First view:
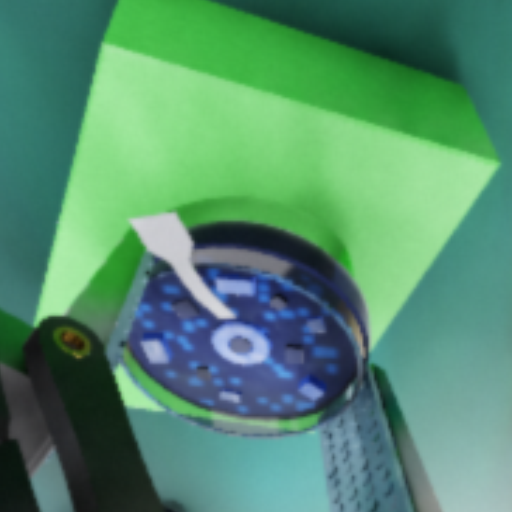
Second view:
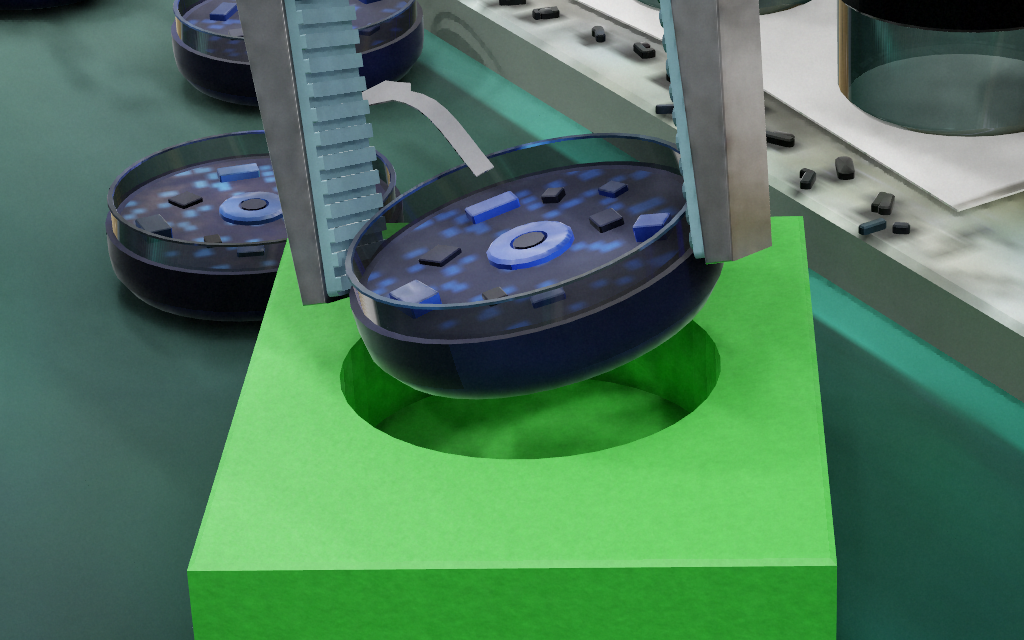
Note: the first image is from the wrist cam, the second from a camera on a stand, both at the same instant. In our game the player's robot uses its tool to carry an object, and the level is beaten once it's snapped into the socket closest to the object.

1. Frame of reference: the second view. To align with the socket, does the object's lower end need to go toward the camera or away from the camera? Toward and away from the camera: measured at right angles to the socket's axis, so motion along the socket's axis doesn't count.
toward
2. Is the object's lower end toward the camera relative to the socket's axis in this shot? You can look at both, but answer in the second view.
no
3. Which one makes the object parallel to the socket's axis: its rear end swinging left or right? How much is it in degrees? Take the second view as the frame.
13° right
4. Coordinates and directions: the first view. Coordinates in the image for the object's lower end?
(253, 302)
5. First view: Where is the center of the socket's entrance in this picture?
(236, 286)
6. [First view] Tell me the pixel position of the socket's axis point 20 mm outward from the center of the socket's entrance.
(235, 342)
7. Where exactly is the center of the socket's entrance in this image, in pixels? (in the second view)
(530, 366)
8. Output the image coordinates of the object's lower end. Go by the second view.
(551, 317)
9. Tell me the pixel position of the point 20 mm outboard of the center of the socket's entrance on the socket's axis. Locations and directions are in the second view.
(525, 263)
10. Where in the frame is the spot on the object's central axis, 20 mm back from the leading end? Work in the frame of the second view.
(522, 217)
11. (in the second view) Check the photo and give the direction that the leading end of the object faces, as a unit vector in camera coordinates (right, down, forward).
[0.26, 0.87, 0.43]
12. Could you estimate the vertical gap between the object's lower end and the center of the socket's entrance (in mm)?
8
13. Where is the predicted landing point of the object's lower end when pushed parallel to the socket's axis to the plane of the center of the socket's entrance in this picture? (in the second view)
(553, 357)
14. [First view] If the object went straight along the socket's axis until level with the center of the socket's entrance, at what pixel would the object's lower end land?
(253, 281)
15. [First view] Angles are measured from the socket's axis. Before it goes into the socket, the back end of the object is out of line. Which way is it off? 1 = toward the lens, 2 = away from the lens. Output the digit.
1
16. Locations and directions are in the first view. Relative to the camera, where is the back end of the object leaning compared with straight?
Toward the camera
